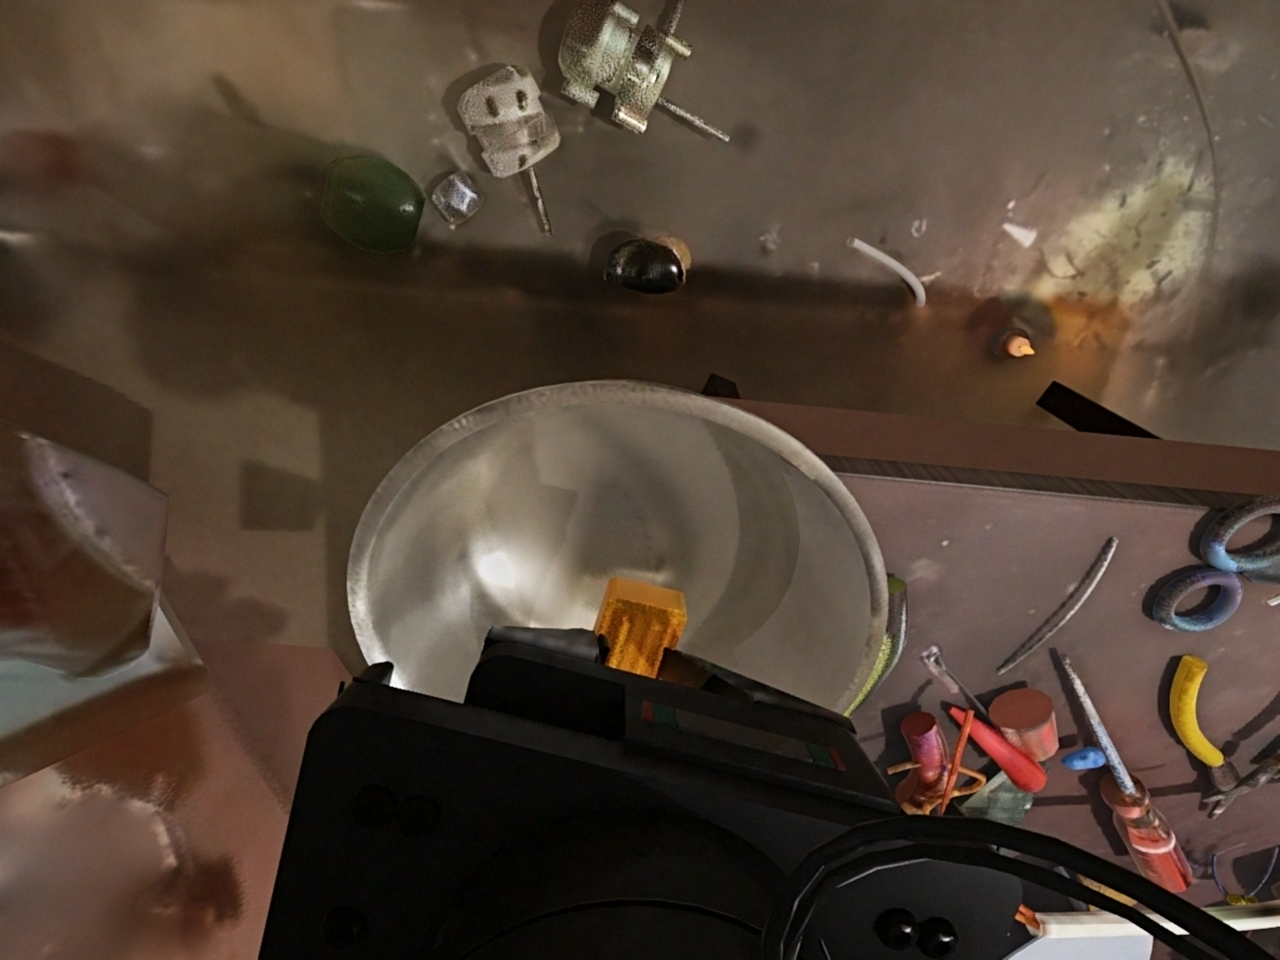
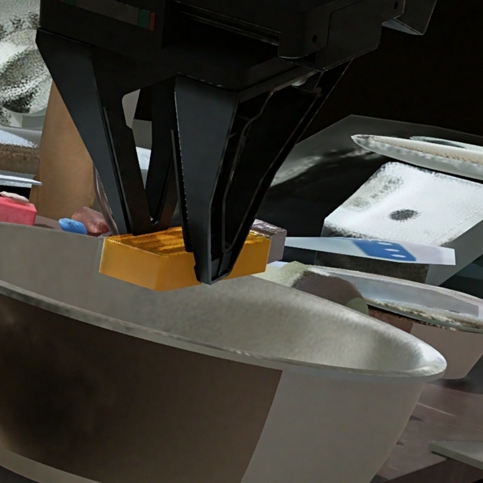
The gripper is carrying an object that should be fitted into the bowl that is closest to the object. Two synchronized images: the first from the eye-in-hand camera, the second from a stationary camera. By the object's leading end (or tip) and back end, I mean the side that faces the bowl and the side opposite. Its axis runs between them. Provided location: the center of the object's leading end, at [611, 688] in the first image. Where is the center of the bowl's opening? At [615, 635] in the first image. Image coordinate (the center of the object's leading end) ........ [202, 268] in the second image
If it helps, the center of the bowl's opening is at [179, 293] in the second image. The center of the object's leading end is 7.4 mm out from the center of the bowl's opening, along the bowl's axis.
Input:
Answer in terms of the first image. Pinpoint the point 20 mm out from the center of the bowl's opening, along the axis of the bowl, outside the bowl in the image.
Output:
[611, 683]
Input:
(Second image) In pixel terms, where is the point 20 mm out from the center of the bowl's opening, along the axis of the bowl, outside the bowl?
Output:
[194, 231]
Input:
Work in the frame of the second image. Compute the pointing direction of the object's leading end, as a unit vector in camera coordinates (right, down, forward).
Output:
[-0.17, 0.96, 0.20]
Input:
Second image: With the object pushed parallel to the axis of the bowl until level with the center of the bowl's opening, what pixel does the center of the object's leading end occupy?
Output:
[196, 290]
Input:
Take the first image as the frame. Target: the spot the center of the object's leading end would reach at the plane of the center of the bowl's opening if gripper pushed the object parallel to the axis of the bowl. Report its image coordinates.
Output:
[612, 671]
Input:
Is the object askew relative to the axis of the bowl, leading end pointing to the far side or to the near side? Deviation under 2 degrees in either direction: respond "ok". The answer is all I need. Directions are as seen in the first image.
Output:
far side
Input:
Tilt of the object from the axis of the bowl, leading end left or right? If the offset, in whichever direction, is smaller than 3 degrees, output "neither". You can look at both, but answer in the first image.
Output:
neither
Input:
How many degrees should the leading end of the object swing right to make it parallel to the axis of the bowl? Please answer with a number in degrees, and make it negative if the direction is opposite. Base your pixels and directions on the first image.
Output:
2
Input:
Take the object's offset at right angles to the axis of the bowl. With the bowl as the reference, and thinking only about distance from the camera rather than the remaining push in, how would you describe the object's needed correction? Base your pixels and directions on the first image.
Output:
Closer to the camera
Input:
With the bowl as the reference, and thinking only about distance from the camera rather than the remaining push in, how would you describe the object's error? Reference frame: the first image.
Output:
Further from the camera than the target
